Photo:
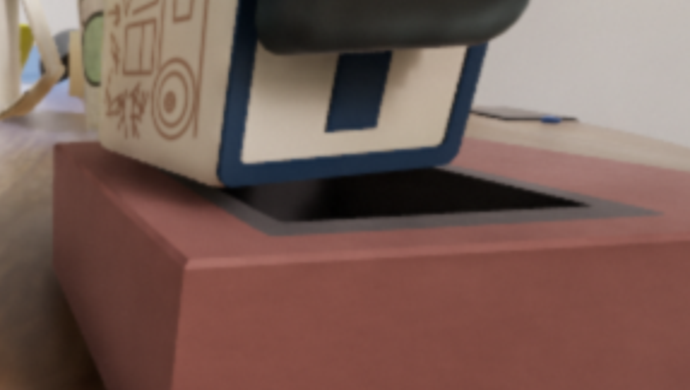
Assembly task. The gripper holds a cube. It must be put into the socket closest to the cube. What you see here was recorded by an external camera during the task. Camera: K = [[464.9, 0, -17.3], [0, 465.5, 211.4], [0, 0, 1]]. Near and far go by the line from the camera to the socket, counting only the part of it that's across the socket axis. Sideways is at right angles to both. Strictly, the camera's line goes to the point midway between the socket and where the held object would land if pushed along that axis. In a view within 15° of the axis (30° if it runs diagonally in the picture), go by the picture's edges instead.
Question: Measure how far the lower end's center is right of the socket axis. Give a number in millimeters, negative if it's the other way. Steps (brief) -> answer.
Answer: Lower end at [242, 155], socket at [322, 174]
Gap along the axis ≈ 1.9 mm
Pushed straight in, it lands at [240, 168]
Its miss has a component of 81.7 px left
Scale that way ≈ 8.84 px/mm
Offset = 81.7 / 8.84 = 9.2 mm
Final answer: -9.2
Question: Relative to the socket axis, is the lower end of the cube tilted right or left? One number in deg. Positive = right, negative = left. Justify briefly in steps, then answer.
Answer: Lower end at [242, 155]
10 mm back along its center line: [250, 79]
If it were straight, that would be at [252, 79]
The difference has a component of 2.1 px left
At about 8.77 px/mm, that's 2.1 / 8.77 = 0.2 mm
Its top leans asin(0.2 / 10) = 1° that way, so its lower end points right
Final answer: 1
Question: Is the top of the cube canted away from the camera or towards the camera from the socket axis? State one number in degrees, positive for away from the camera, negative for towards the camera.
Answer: 1
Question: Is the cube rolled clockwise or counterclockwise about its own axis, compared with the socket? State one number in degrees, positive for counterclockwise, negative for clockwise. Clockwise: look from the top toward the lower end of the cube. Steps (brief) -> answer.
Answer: Across its lower end, its midline runs from [139, 164] to [337, 146]
Matched to the socket, that would run from [132, 161] to [350, 149]
So it's rolled about 8° counterclockwise
Final answer: 8
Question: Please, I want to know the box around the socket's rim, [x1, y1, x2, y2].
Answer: [151, 146, 602, 222]
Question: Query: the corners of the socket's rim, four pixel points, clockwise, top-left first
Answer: [151, 156], [345, 146], [602, 205], [281, 222]
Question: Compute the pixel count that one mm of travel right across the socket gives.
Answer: 9.6
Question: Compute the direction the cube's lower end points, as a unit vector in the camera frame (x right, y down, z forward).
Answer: [0.05, 0.96, 0.28]
